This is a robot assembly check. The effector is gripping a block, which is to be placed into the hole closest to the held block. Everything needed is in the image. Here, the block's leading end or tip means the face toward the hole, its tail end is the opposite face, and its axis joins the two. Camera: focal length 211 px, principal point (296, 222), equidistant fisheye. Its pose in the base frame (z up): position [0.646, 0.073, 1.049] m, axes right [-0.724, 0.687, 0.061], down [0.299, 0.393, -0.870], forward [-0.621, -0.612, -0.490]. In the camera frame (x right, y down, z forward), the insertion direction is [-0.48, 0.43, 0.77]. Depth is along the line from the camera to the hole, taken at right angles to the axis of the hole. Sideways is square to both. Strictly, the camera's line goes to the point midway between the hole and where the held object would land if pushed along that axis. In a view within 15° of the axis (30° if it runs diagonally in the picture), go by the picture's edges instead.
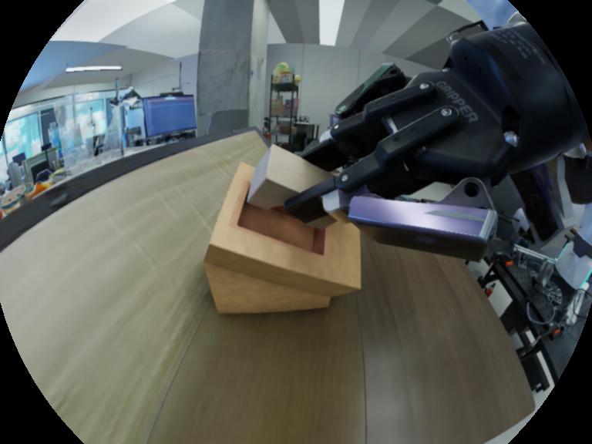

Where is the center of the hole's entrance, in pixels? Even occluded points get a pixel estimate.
(286, 220)

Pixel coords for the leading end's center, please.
(288, 200)

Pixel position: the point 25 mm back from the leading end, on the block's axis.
(309, 182)

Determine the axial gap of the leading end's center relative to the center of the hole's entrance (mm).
5 mm

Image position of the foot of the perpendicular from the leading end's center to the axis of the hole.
(290, 217)

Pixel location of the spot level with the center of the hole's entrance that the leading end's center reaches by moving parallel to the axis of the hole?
(285, 204)

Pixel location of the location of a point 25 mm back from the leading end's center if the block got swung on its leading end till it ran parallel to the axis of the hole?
(306, 180)

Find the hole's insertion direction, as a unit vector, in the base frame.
[-0.01, -0.63, -0.78]

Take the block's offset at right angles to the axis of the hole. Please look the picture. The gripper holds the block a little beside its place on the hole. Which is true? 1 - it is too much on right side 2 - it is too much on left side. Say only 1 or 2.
2

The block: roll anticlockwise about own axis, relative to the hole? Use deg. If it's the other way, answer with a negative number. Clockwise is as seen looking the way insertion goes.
5

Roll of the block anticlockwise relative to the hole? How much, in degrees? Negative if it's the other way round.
5

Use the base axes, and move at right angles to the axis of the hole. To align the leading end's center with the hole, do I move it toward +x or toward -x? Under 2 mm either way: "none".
+x

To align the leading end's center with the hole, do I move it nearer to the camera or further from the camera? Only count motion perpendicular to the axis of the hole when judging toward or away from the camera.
Nearer

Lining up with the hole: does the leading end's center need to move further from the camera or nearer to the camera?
Nearer

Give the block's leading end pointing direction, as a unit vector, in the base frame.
[0.05, -0.67, -0.74]

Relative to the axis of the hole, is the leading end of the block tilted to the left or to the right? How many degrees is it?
Left, 4°

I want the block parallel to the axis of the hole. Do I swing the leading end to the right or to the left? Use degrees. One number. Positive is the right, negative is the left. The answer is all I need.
4
